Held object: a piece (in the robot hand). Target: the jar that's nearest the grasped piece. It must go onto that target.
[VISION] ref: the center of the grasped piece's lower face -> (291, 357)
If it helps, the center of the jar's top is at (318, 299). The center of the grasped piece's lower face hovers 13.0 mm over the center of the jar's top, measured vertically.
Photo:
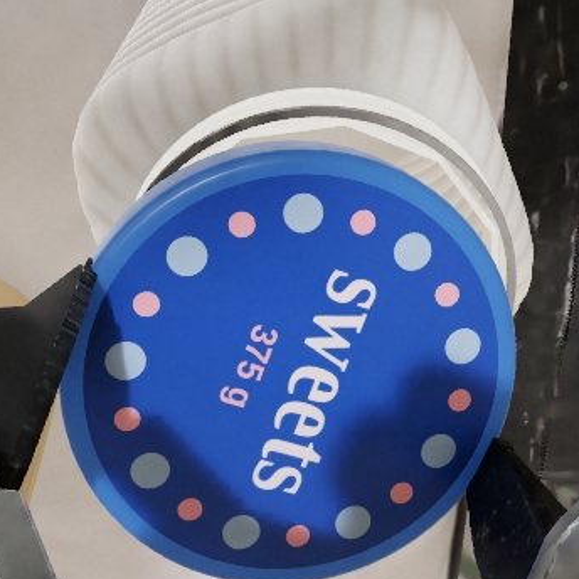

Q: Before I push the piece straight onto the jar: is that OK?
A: No. Tilt the piece's rear end 8° to the left and 14° away from the viewer, pivoting on its leading end. Move the piece 6.0 mm to the right and 5.6 mm toward the viewer. Then slide it straight on.
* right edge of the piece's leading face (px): (496, 339)
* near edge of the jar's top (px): (313, 105)
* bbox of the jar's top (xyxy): [117, 109, 518, 455]
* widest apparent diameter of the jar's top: 401 px
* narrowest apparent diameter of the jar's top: 345 px
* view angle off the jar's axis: 31°
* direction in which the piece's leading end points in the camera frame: [-0.19, -0.22, 0.96]
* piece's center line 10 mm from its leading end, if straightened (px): (291, 387)
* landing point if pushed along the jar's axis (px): (290, 323)
